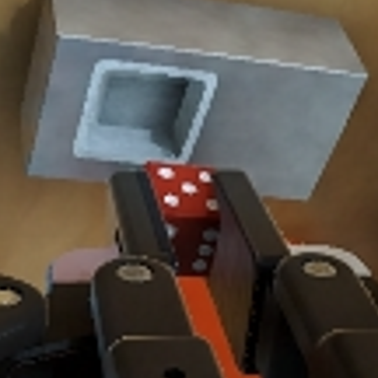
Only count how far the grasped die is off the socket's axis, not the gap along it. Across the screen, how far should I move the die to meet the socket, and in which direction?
2 mm to the left
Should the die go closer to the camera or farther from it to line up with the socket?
Closer
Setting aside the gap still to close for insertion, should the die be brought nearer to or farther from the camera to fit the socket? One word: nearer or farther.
nearer
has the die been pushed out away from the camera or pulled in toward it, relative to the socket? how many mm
pushed out away from the camera, 5 mm
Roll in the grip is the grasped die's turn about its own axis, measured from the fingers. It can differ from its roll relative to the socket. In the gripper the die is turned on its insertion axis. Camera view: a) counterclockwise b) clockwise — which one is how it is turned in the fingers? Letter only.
b
